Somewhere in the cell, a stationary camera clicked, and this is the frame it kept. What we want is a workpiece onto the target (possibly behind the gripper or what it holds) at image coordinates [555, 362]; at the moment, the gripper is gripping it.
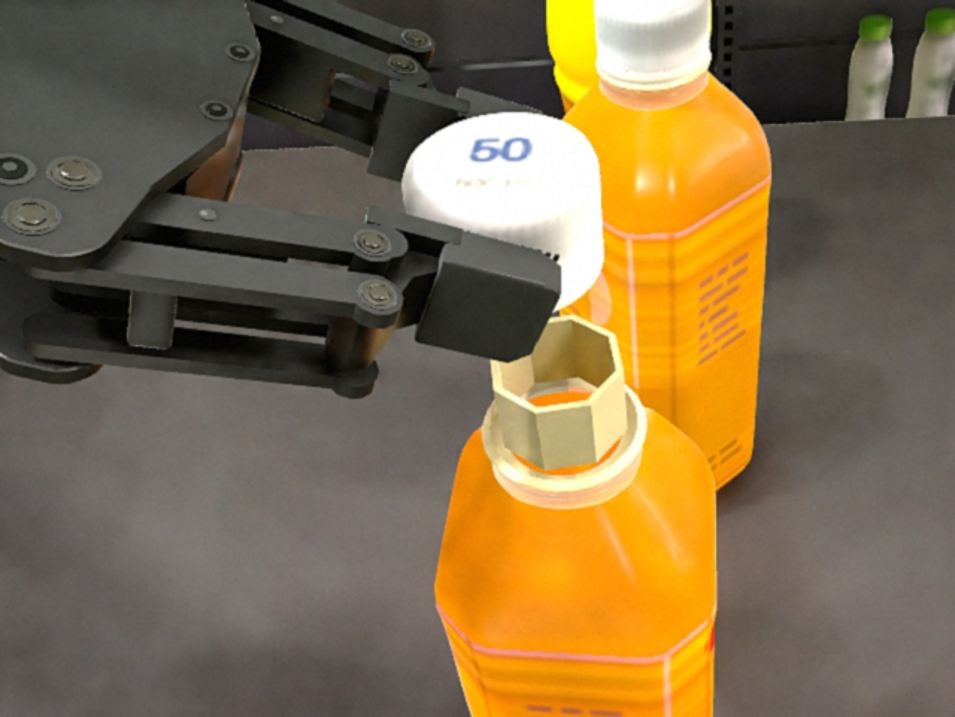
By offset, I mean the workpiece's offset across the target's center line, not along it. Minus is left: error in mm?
-5 mm
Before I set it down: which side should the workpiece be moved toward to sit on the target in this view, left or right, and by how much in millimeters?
Right, 5 millimeters
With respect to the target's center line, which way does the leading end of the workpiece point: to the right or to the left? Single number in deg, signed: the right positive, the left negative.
-1
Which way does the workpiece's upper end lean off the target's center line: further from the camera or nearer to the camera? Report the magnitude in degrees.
further, 1 degree
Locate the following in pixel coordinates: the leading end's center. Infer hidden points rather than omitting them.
x=510, y=260
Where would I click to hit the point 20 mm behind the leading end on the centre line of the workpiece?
x=498, y=164
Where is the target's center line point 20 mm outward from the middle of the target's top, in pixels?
x=545, y=283
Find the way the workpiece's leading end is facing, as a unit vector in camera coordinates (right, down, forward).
[0.12, 0.71, 0.70]
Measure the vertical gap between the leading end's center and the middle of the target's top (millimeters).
26 mm
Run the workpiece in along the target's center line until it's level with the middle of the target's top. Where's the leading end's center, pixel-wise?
x=526, y=364
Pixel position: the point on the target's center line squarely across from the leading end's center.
x=541, y=257
